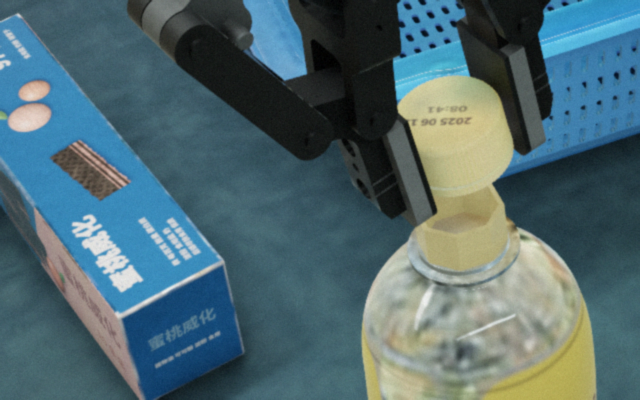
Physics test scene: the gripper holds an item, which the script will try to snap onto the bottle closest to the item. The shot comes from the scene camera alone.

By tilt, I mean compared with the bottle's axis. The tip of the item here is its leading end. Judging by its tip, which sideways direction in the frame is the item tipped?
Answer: Right

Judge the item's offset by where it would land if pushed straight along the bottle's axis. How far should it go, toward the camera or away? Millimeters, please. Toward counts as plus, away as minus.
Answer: -2 mm

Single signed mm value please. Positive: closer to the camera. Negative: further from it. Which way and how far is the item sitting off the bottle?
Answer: 2

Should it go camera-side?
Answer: No.

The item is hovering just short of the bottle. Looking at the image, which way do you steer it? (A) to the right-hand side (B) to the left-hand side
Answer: B

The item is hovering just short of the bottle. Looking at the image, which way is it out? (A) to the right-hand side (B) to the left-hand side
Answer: A

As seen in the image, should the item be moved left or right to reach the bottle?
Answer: Left

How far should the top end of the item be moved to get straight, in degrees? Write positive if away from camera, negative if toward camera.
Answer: +3°

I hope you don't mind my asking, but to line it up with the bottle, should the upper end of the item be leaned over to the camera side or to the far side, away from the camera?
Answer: Far side

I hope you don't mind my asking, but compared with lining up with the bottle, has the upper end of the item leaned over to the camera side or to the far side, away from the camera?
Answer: Camera side
